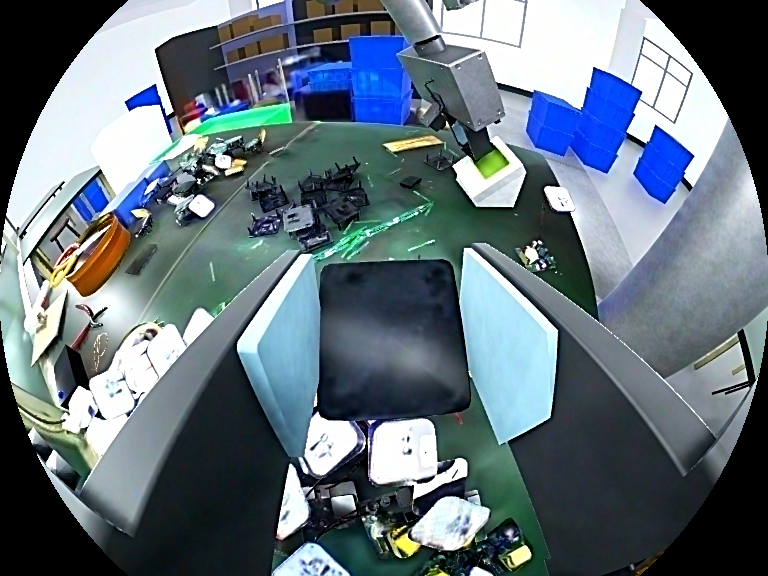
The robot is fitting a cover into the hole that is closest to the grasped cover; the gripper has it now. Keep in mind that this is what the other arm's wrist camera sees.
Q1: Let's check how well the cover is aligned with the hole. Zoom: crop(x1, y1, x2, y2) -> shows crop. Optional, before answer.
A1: crop(440, 110, 540, 210)
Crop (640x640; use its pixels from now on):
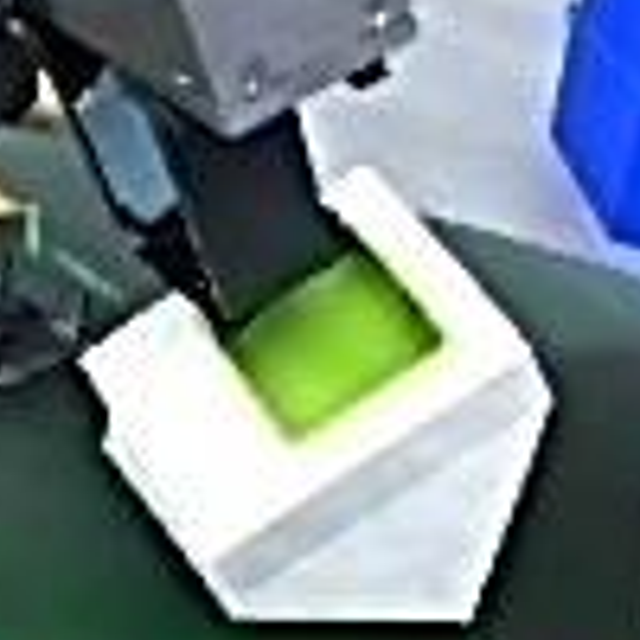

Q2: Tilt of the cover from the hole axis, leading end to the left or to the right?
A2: Right

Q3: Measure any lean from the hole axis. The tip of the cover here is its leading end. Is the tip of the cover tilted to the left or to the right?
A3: The tip is tilted to the right.

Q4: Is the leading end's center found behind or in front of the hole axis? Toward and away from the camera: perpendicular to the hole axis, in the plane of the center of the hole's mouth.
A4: Behind

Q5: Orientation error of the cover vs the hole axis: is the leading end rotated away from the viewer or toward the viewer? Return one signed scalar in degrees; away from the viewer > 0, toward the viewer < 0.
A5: -2

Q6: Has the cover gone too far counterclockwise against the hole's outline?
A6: Yes

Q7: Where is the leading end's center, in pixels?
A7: (239, 240)

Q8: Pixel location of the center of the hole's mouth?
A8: (318, 327)

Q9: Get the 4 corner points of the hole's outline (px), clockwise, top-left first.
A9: (198, 316), (344, 218), (449, 342), (290, 446)

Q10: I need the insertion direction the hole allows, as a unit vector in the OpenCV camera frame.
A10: [0.65, 0.21, 0.73]

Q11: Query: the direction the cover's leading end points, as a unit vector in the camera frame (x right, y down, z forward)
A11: [0.73, 0.20, 0.66]

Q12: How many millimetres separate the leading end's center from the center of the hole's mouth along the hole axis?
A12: 11 mm

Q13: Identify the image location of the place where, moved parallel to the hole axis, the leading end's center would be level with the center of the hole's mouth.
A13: (257, 267)
